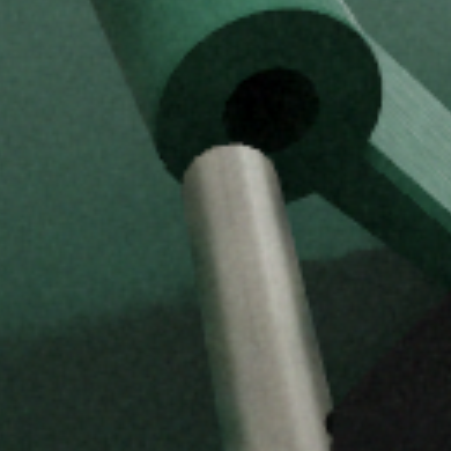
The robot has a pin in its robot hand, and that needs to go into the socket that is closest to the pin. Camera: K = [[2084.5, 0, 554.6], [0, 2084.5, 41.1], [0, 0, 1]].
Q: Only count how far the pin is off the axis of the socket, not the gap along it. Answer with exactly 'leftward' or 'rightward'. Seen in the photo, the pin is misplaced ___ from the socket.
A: leftward
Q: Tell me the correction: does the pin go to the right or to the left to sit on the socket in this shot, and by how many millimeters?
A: To the right, 5 millimeters
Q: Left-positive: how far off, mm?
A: 5 mm
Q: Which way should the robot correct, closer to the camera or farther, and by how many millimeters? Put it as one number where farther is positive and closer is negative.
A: +3 mm
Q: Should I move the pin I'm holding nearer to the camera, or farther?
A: I should move it farther.
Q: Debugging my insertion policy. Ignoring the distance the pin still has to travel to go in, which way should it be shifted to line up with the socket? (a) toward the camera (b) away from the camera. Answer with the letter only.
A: b
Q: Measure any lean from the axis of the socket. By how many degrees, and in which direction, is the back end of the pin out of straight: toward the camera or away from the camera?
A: 4°, toward the camera
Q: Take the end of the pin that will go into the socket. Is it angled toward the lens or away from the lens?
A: Away from the lens
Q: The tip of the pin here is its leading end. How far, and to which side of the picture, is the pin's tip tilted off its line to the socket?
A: 8° to the right
